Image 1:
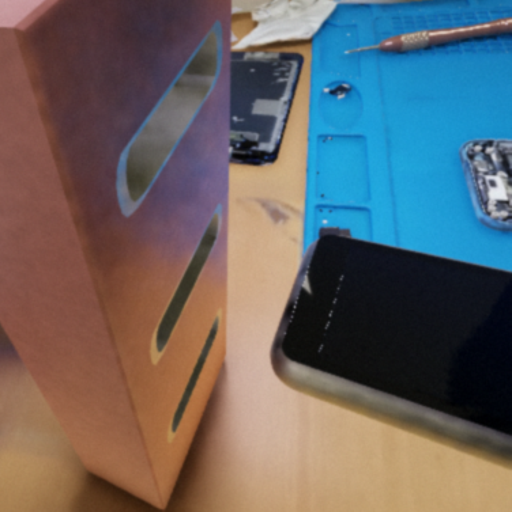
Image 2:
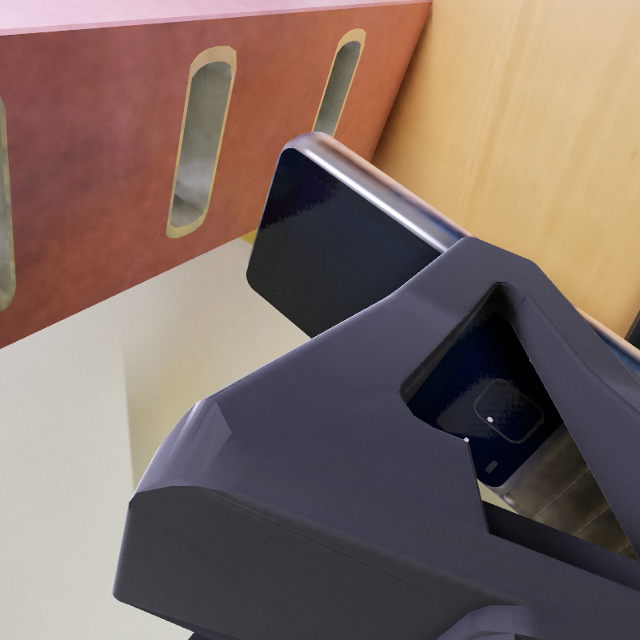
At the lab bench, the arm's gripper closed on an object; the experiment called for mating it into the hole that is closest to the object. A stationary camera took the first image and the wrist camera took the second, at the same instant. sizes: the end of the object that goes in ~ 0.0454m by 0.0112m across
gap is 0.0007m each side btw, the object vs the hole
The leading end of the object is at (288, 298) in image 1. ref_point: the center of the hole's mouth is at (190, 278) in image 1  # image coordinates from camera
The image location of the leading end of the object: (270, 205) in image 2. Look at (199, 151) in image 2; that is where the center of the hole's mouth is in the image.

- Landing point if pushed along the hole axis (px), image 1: (191, 272)
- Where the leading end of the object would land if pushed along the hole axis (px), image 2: (195, 149)
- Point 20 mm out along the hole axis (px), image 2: (257, 194)
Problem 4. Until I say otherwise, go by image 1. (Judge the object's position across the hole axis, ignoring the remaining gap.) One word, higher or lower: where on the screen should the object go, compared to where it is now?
lower
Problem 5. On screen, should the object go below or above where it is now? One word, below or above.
below
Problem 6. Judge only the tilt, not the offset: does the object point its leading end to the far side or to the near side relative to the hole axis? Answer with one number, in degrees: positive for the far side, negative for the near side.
+1
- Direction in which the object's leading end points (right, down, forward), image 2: [-0.76, -0.59, 0.29]
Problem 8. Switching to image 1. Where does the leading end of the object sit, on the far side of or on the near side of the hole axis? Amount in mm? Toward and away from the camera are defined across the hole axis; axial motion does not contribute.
0.7 mm to the near side
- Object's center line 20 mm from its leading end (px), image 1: (378, 324)
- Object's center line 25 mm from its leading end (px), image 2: (352, 268)
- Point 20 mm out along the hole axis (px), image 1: (264, 299)
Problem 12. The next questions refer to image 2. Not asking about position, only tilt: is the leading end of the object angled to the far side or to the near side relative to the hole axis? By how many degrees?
0°
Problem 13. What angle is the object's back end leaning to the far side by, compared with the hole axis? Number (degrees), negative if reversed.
0
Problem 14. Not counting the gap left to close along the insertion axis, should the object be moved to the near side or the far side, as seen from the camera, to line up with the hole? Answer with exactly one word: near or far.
far
